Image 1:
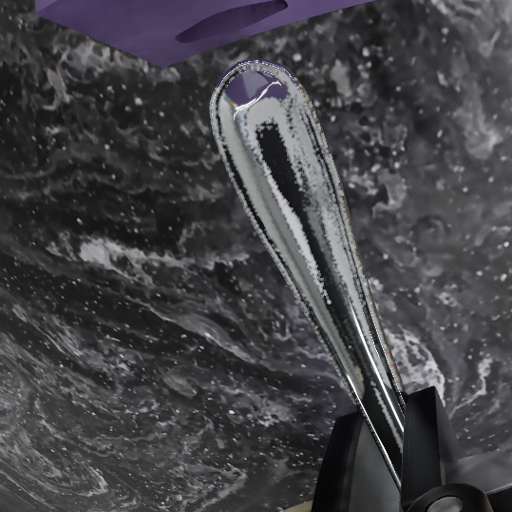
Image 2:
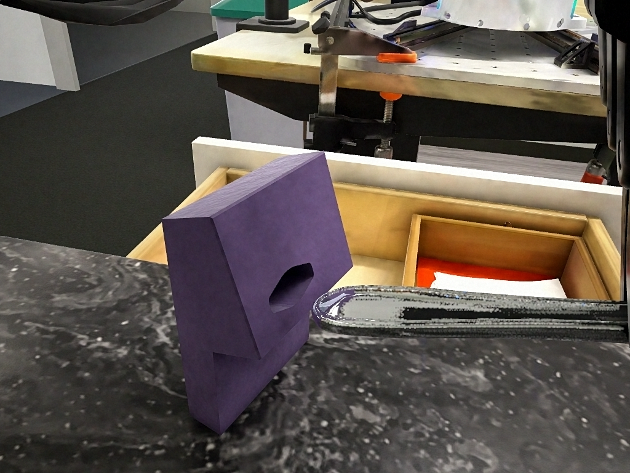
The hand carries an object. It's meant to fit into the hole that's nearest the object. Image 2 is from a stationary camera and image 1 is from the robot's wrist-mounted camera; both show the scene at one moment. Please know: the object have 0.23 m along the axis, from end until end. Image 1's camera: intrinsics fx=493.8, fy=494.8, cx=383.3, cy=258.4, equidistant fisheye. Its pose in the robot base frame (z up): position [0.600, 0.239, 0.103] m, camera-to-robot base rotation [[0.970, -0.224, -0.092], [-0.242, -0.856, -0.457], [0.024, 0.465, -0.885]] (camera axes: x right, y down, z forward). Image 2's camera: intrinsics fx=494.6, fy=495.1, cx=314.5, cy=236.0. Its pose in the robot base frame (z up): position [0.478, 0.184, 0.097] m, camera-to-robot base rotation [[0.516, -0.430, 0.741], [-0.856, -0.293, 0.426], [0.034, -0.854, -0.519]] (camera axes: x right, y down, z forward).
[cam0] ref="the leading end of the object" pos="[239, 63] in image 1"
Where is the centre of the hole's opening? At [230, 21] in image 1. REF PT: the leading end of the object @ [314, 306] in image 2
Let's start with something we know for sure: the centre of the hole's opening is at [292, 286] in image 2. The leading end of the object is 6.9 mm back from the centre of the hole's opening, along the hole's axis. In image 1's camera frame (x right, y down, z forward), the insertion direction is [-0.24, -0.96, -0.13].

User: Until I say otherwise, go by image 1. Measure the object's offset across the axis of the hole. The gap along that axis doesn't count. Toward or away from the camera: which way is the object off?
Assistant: Away from the camera
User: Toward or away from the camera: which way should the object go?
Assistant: Toward the camera
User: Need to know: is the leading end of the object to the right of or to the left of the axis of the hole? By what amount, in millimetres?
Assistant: 0.2 mm right
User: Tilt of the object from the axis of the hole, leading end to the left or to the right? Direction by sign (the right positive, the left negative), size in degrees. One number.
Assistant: -9
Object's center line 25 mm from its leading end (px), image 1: [286, 179]
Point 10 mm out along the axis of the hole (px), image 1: [240, 69]
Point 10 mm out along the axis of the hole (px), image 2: [321, 288]
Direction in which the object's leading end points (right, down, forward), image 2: [-0.89, 0.04, 0.45]
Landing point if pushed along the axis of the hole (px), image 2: [294, 305]
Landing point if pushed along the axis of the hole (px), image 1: [233, 31]
